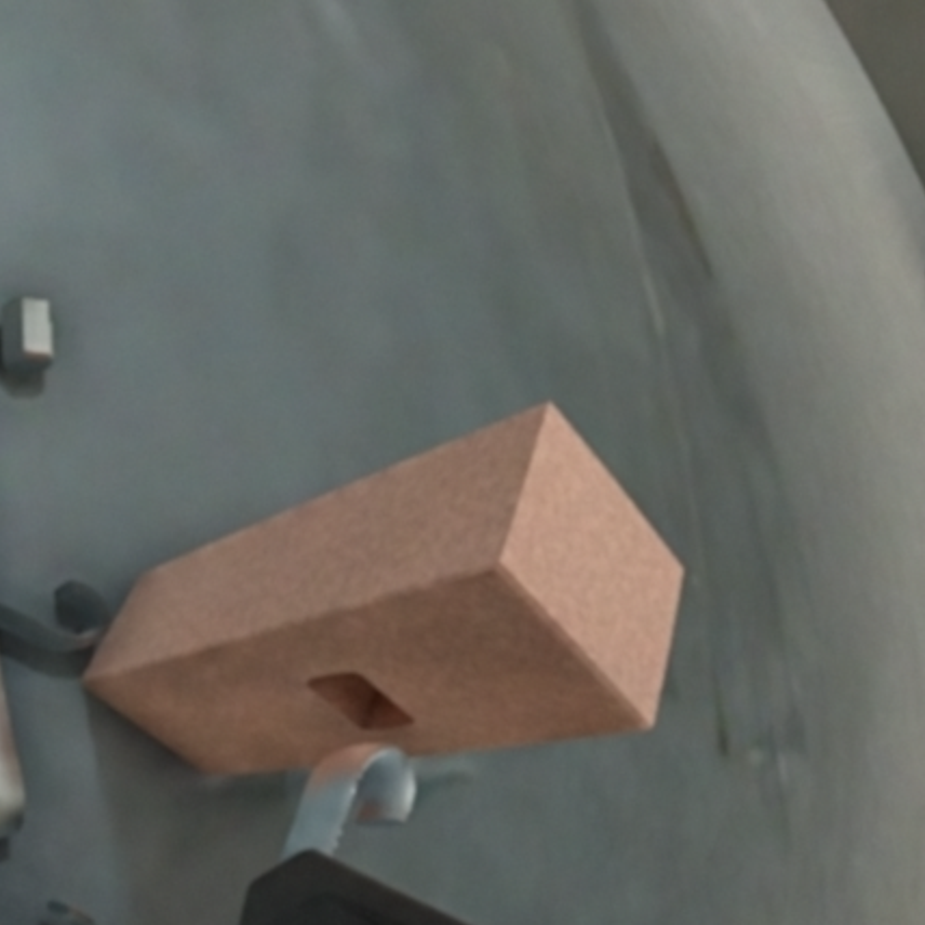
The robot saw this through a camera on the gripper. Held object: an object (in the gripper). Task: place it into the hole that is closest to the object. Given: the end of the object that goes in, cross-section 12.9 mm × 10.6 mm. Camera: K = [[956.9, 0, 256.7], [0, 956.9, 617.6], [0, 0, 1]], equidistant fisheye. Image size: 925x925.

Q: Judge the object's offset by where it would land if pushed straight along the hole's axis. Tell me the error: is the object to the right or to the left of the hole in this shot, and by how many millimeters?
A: To the right, 5 millimeters
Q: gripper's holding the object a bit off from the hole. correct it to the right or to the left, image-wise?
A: to the left
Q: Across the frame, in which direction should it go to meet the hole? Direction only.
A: left
